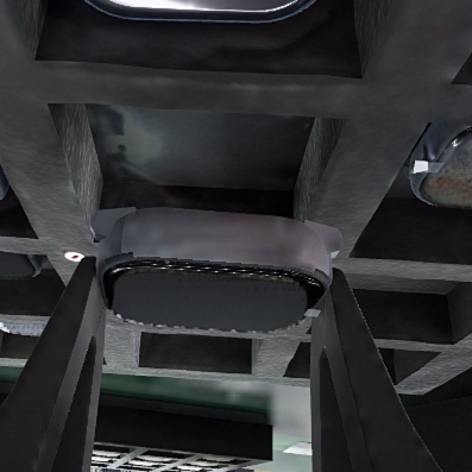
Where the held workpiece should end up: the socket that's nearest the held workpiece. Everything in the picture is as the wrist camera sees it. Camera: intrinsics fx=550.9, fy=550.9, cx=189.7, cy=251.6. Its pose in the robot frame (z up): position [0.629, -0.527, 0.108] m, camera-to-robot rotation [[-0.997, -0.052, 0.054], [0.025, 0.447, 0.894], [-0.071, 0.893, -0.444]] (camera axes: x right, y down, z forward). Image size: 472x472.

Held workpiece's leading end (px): (211, 242)
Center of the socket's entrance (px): (193, 192)
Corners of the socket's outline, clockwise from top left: (44, 99), (348, 117), (293, 255), (91, 241)
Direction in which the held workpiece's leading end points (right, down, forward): [0.05, -0.90, 0.44]
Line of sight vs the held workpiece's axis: 62.9°
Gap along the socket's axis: 16.9 mm
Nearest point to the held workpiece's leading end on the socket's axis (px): (188, 255)
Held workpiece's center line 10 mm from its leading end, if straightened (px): (209, 285)
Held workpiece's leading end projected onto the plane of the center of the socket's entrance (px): (215, 176)
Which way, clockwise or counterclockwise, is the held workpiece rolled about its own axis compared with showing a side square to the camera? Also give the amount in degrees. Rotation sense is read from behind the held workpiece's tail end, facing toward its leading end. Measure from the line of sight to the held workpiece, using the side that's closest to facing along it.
Clockwise, 5.0°
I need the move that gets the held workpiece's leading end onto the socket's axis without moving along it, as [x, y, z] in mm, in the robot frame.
[5.2, 7.0, 0.0]
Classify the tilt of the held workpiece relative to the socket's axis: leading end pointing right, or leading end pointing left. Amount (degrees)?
Left, 1.3°
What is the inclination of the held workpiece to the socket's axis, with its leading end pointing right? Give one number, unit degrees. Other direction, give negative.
-1.3
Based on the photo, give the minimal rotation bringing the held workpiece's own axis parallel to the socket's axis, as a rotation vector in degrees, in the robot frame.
[0, 1, 0]
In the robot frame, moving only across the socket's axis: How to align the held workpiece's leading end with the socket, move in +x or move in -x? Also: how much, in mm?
+x, 5.2 mm
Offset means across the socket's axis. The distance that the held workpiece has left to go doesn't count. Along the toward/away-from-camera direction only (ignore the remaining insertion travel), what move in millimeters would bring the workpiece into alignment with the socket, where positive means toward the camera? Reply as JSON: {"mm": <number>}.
{"mm": -7.2}
